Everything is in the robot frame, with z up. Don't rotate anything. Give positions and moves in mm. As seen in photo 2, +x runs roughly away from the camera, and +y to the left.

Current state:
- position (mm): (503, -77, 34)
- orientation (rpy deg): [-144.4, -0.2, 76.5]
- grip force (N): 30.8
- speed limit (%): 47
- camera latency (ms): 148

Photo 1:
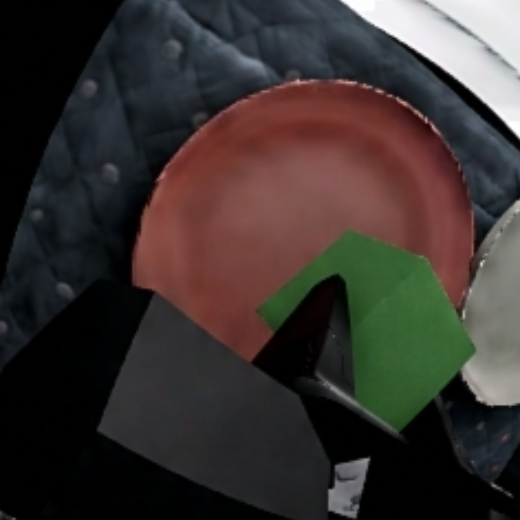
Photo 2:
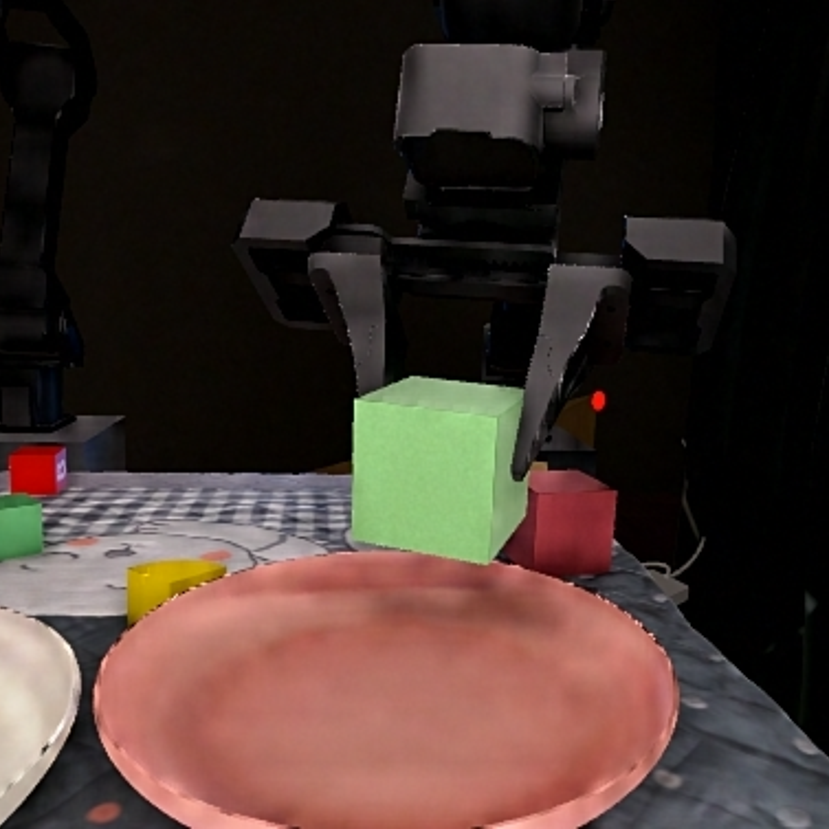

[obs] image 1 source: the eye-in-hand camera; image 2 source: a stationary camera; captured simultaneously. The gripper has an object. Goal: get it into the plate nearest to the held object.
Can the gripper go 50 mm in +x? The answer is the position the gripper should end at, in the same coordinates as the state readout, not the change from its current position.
(553, -77, 34)
